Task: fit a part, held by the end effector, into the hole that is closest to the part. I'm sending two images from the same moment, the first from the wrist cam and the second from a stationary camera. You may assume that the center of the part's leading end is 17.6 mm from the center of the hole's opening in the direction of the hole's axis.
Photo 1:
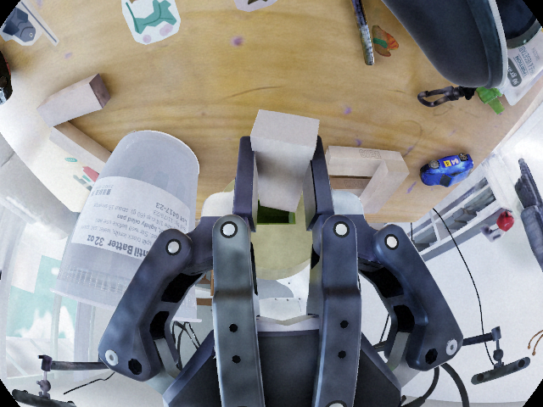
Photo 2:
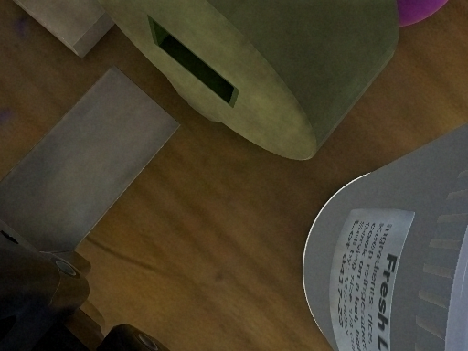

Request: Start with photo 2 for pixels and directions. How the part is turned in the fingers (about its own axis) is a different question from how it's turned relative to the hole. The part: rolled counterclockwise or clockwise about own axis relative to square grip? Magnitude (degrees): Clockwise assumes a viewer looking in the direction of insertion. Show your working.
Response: Across its leading end, its midline runs from [110, 71] to [174, 128]
Square in the fingers, that would run from [110, 74] to [176, 126]
So it's rolled about 13° clockwise
=> clockwise, 13 degrees
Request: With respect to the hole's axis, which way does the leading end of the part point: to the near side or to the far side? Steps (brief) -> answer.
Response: If it were straight, the part would be seen about 84° from end-on
It's seen about 73° from end-on
Its back end leans 84 - 73 = 11° to the near side, so its leading end points to the far side
=> far side
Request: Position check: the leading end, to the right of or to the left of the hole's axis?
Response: left
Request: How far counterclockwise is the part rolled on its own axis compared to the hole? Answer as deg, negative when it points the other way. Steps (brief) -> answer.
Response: Across its leading end, its midline runs from [110, 71] to [174, 128]
Matched to the hole, that would run from [110, 74] to [176, 126]
So it's rolled about 13° clockwise
=> -13
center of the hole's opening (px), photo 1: [273, 211]
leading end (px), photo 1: [279, 199]
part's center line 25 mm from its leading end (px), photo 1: [281, 184]
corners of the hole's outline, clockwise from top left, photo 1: [254, 200], [291, 200], [293, 222], [253, 223]
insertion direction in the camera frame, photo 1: [-0.02, 0.51, 0.86]
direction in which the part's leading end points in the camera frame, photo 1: [0.00, 0.34, 0.94]
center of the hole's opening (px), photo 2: [193, 65]
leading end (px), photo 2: [143, 100]
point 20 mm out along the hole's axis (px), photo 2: [149, 116]
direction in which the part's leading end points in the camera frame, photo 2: [0.58, -0.76, 0.30]
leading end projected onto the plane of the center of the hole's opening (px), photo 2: [182, 55]
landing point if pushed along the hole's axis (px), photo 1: [278, 212]
